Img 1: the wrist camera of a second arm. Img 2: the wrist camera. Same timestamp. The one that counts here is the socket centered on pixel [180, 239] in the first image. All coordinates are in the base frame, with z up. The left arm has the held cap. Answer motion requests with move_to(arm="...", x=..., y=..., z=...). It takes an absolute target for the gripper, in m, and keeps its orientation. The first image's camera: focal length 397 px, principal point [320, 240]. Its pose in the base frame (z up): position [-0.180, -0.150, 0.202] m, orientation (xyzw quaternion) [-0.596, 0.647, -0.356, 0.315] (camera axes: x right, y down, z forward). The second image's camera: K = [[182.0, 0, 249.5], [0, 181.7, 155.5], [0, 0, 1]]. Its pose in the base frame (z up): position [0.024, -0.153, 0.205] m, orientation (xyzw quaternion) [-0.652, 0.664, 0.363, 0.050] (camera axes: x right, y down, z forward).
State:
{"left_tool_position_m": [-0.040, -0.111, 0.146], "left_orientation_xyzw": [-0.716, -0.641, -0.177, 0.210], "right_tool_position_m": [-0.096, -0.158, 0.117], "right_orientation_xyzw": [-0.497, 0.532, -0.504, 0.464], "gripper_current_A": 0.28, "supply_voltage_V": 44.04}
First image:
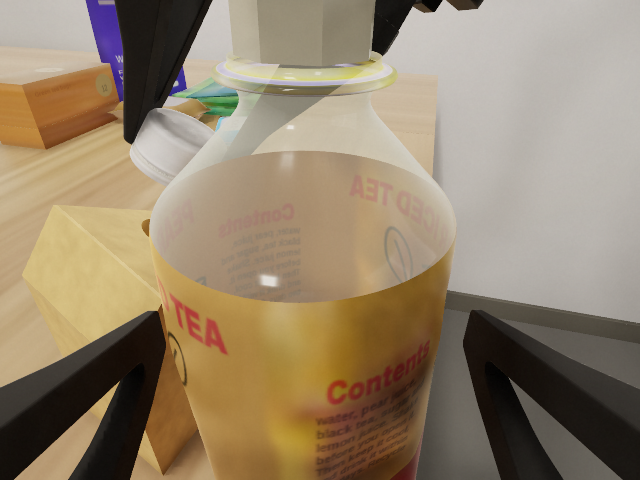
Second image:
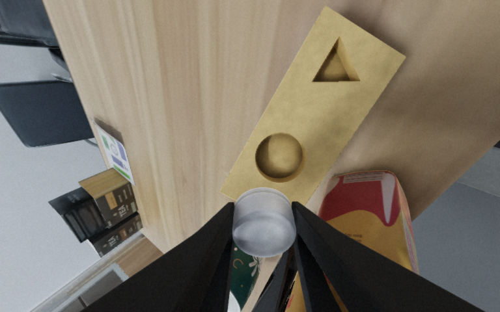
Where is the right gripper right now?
[-0.096, -0.158, 0.117]
